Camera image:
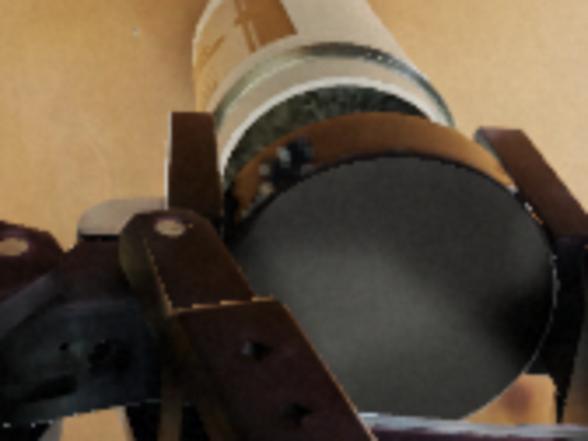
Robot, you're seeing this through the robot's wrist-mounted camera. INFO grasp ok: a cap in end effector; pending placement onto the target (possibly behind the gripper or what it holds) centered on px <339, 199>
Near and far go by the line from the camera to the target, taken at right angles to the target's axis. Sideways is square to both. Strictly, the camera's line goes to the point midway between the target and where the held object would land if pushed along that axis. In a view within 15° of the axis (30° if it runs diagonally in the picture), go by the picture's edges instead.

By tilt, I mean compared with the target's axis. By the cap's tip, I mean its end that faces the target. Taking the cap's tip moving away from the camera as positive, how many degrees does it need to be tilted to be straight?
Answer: 4°

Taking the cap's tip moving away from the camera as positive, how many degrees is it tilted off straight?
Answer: -4°
